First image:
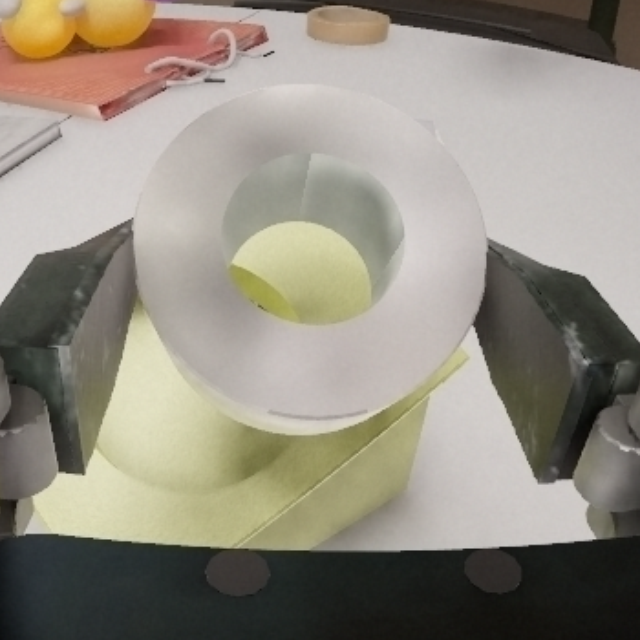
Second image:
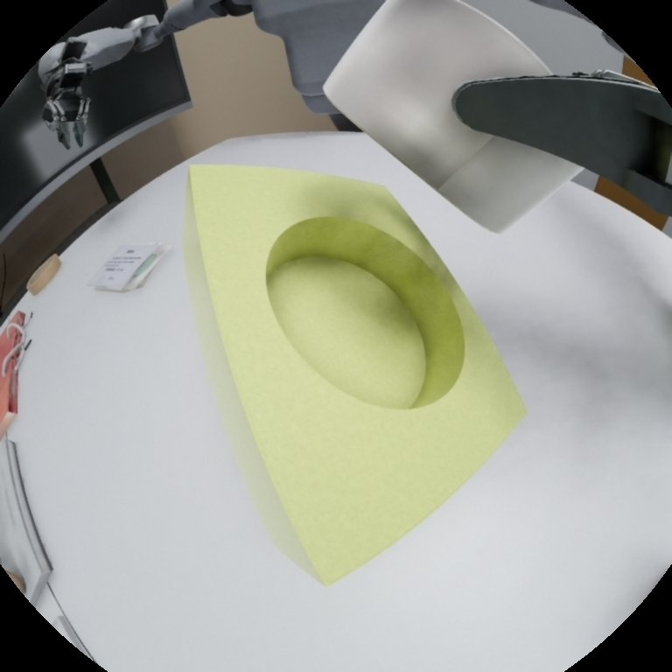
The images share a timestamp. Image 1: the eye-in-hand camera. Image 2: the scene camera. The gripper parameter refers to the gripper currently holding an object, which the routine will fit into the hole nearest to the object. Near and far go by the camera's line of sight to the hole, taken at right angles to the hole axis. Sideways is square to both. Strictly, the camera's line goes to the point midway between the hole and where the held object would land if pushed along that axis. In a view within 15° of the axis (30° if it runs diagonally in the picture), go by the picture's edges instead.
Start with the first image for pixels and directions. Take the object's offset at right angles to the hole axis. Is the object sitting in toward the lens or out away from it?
out
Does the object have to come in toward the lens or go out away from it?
in
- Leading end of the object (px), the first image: (298, 289)
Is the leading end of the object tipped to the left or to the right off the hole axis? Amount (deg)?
Right, 1°
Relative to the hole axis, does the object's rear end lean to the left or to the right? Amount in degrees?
Left, 1°
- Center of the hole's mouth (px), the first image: (189, 369)
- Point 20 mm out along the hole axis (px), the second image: (426, 245)
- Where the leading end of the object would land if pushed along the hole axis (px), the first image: (286, 339)
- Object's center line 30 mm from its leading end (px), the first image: (312, 240)
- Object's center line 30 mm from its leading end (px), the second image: (494, 75)
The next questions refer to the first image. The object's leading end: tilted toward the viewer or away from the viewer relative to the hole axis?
Away
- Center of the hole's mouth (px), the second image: (381, 294)
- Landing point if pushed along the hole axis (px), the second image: (364, 231)
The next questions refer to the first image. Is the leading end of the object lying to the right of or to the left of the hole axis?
Right
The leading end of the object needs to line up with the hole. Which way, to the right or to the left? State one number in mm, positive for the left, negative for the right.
25.2
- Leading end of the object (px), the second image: (423, 148)
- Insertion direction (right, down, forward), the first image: [-0.04, 0.40, 0.92]
